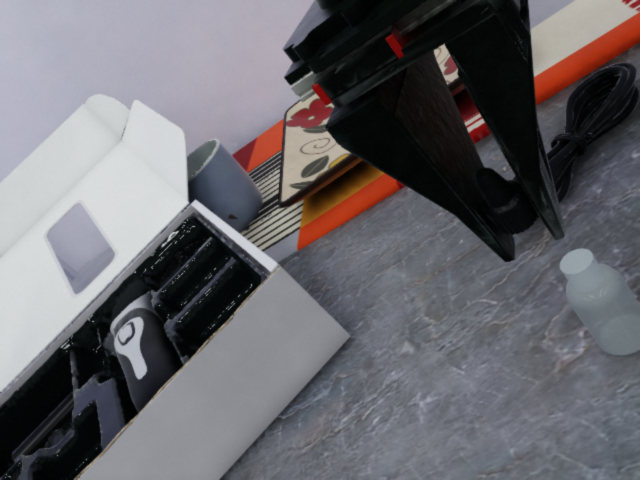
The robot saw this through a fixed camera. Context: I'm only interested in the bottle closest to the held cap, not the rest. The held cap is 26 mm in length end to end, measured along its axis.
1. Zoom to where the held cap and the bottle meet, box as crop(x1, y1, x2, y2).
crop(450, 140, 630, 320)
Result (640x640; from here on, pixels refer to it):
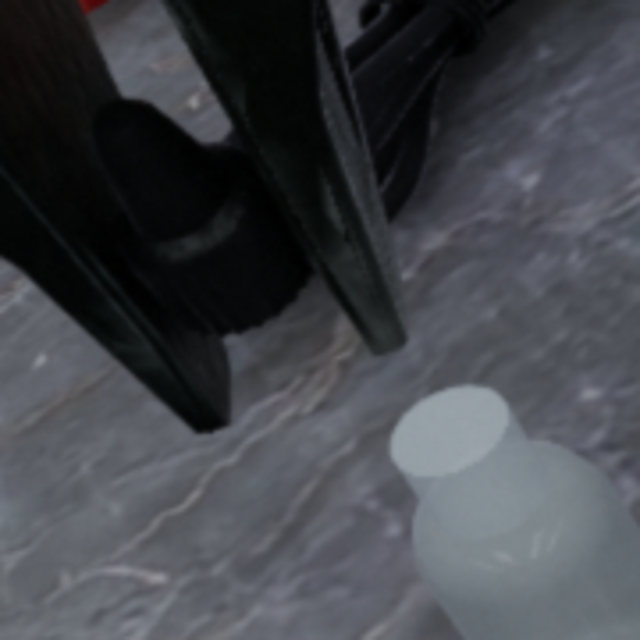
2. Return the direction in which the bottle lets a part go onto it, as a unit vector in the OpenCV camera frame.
[0.61, 0.66, 0.43]
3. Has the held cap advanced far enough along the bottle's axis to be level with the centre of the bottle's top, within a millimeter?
No
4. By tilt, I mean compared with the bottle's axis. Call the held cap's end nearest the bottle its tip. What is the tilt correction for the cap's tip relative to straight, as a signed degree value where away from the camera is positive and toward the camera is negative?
-11°
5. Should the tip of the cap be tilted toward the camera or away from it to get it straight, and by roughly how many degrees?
Toward the camera, 11°
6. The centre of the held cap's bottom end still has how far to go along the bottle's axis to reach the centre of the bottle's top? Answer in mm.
23.4 mm
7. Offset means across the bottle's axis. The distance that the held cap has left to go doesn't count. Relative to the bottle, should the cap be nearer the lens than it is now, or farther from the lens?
Nearer
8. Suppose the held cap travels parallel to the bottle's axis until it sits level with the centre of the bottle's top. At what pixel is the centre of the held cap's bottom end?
(350, 427)
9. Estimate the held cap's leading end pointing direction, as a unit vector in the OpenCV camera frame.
[0.64, 0.52, 0.57]
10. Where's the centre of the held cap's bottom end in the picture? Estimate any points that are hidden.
(241, 271)
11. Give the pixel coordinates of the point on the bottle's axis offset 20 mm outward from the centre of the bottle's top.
(355, 292)
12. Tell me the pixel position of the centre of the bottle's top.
(447, 430)
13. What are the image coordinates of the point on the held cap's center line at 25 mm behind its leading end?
(116, 120)
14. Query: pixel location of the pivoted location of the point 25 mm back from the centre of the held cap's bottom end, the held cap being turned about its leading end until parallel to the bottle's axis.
(112, 87)
